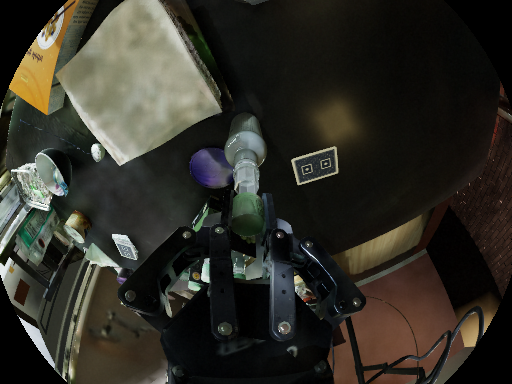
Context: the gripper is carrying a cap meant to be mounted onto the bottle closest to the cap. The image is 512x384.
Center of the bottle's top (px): (246, 188)
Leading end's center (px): (247, 204)
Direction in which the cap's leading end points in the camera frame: [-0.05, -0.63, 0.78]

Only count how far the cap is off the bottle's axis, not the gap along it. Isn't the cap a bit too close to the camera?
No

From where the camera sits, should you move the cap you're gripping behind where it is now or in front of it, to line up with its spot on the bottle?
In front
